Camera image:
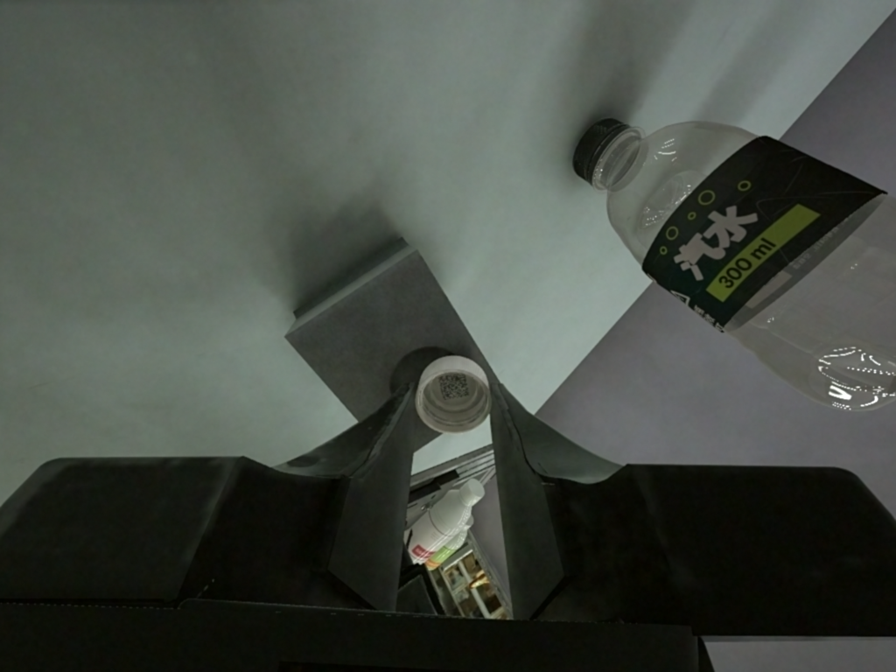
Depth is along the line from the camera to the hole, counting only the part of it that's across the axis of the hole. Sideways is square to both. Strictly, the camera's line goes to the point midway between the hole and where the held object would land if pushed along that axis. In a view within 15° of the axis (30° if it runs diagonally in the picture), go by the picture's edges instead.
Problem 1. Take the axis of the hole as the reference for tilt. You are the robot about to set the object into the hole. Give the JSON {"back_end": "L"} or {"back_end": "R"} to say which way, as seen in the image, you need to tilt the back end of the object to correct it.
{"back_end": "R"}
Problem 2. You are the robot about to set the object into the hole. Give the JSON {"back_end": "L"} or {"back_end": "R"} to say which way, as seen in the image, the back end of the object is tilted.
{"back_end": "L"}
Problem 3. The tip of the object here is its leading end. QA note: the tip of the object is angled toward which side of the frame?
Right
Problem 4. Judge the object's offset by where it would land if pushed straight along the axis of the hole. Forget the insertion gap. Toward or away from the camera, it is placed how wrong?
Too far away from the camera
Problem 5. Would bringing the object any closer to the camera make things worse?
No
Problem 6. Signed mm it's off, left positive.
-9.4 mm
